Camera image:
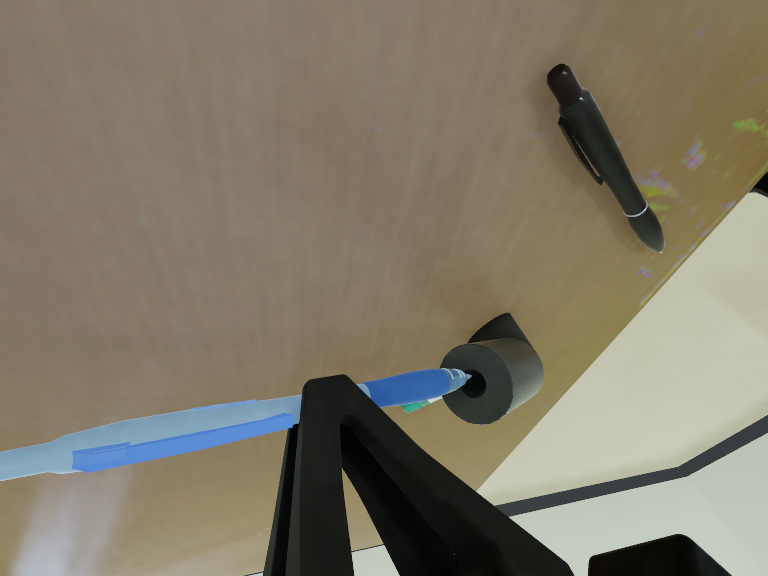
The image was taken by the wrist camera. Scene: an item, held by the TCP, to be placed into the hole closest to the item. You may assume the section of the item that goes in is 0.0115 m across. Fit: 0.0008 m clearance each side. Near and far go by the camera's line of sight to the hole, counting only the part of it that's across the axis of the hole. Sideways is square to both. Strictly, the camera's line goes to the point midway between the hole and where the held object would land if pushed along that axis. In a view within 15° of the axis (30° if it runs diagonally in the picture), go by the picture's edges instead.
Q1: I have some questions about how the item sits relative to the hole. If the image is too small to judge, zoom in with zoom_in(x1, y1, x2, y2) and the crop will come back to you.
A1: zoom_in(400, 310, 530, 440)
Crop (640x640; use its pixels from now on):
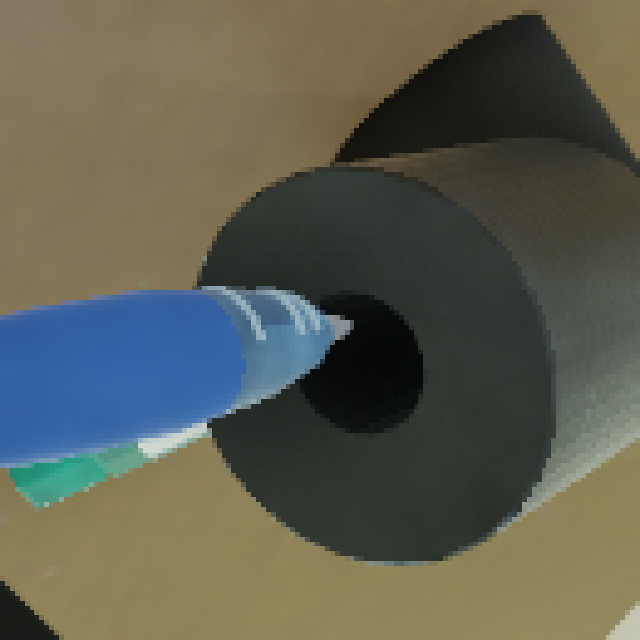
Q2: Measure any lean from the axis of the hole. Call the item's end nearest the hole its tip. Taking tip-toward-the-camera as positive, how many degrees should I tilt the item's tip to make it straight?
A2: -14.8 degrees
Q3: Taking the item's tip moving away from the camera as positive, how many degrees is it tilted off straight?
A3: -14.8°
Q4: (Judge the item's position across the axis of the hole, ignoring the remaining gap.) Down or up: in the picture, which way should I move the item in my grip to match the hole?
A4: down
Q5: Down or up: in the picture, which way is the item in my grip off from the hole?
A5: up
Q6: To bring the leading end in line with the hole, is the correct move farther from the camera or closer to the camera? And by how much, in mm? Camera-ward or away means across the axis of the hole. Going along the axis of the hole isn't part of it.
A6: Farther, 5.3 mm
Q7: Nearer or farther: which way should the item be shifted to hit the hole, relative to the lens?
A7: Farther
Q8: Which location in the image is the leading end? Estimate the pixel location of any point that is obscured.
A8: (349, 324)
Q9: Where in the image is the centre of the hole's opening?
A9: (357, 363)
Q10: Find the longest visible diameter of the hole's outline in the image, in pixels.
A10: 147 px
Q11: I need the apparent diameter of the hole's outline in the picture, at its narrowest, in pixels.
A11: 124 px
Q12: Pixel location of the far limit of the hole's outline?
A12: (298, 383)
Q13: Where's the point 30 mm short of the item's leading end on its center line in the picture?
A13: (98, 372)
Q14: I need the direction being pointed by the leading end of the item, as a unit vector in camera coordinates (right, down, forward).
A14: [0.81, 0.03, 0.59]
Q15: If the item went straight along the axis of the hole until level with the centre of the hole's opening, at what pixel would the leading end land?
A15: (390, 311)
